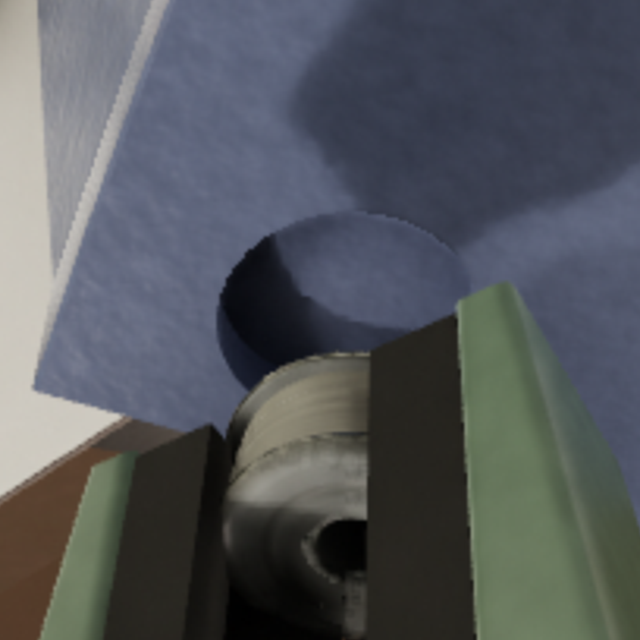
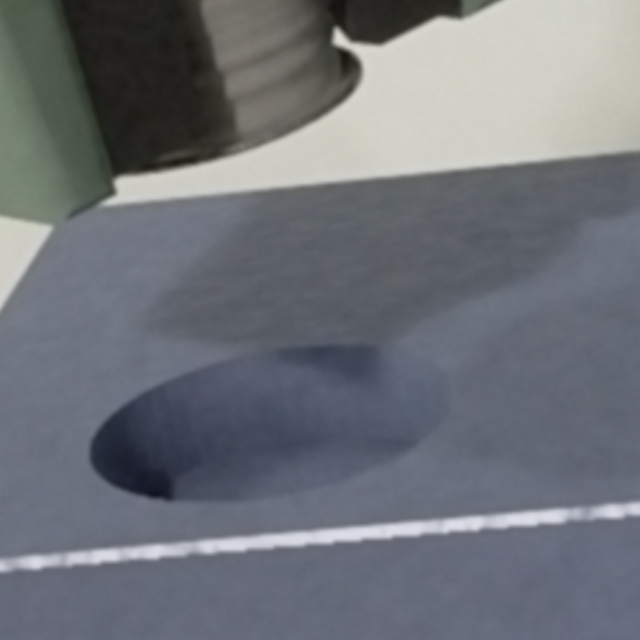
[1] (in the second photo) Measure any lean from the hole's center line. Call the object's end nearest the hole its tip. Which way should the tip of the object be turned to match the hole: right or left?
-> Left

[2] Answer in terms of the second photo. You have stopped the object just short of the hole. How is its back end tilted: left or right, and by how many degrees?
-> Left, 4°

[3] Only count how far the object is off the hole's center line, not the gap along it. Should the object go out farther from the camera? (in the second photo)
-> No

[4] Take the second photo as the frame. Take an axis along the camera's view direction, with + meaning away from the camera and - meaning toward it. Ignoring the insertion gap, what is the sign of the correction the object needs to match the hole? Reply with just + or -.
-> -

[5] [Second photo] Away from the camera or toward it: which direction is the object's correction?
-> Toward the camera.
